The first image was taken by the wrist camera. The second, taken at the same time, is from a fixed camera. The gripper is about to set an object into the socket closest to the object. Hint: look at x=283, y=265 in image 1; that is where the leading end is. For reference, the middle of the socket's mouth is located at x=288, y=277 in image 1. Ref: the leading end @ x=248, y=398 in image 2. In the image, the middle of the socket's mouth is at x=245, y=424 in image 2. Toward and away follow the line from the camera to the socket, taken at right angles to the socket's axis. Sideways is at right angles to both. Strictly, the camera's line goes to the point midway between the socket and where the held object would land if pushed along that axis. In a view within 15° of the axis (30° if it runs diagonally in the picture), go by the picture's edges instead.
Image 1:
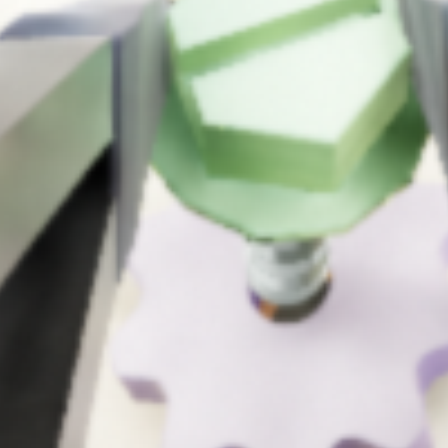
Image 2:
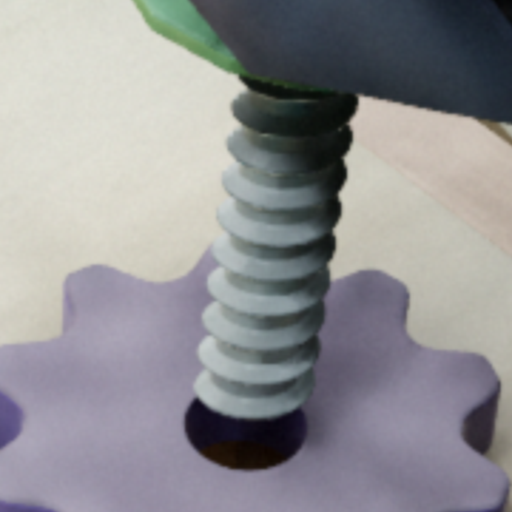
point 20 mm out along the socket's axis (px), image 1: x=258, y=210
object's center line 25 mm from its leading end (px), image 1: x=283, y=176
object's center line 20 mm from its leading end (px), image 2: x=272, y=228
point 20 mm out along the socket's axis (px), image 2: x=258, y=280
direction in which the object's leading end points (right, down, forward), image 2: [-0.14, 0.82, 0.56]
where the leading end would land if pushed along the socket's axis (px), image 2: x=246, y=424
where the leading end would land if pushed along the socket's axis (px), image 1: x=288, y=277

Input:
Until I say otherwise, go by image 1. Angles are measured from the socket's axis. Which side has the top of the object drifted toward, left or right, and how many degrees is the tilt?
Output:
Right, 10°

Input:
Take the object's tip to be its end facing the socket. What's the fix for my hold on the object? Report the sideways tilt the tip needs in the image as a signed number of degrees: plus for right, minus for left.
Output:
10°

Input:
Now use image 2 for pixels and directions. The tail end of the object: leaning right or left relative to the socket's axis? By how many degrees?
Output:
3 degrees right
